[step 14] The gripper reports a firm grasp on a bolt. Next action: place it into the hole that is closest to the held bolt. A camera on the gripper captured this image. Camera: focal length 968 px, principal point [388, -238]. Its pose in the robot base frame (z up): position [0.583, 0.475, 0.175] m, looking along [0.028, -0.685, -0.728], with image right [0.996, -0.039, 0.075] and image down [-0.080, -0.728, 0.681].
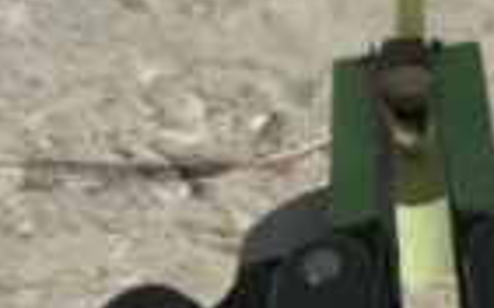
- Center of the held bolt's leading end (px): [410, 128]
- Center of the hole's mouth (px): [410, 136]
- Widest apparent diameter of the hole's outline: 49 px
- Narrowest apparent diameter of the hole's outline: 47 px
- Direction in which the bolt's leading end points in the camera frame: [0.05, 0.67, 0.74]
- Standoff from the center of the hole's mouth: 0.0022 m
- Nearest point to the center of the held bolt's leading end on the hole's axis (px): [409, 130]
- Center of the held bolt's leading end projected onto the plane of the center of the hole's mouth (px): [410, 134]

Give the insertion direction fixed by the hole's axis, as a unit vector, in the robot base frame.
[0.00, -1.00, 0.00]

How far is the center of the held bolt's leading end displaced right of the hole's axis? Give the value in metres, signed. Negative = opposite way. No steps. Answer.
0.0001

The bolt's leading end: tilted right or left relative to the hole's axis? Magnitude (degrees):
Right, 1°

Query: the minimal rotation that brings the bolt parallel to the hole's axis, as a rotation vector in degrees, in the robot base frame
[-5, 0, -1]

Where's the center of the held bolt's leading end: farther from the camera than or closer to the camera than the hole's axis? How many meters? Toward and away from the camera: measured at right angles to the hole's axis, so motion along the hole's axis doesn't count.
Farther, 0.0004 m

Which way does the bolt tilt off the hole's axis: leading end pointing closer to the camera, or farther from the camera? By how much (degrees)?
Farther, 5°

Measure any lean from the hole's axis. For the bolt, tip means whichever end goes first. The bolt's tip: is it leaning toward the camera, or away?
away
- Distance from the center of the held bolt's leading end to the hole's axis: 0.0004 m
